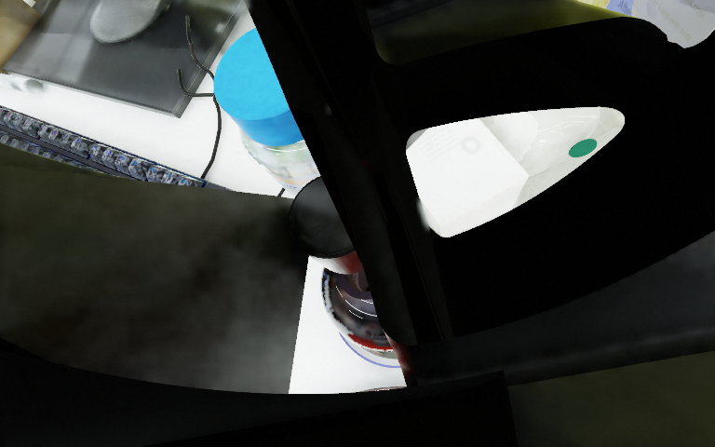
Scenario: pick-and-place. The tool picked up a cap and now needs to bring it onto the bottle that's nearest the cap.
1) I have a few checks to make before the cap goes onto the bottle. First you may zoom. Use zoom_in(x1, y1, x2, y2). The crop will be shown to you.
zoom_in(270, 160, 440, 330)
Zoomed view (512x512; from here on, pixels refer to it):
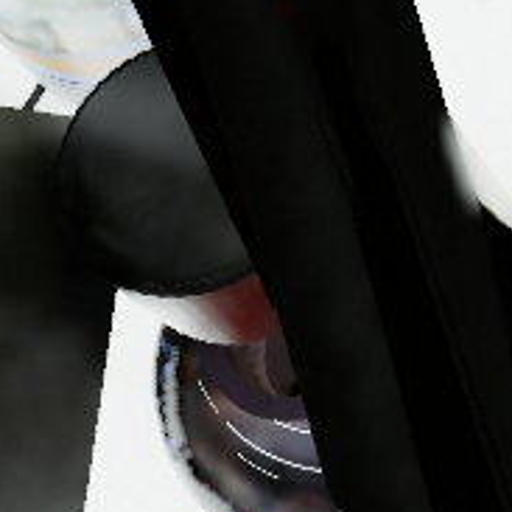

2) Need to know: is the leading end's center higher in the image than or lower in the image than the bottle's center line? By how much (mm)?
higher, 9.1 mm

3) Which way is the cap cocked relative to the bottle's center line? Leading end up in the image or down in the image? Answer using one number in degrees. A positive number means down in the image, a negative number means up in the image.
2
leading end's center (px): (241, 226)
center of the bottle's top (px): (289, 325)
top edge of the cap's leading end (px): (243, 115)
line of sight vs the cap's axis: 25°
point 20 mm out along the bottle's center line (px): (249, 285)
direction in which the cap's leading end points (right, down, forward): [0.24, 0.35, 0.90]
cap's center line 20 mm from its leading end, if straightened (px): (189, 163)
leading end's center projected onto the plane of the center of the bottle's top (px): (262, 250)
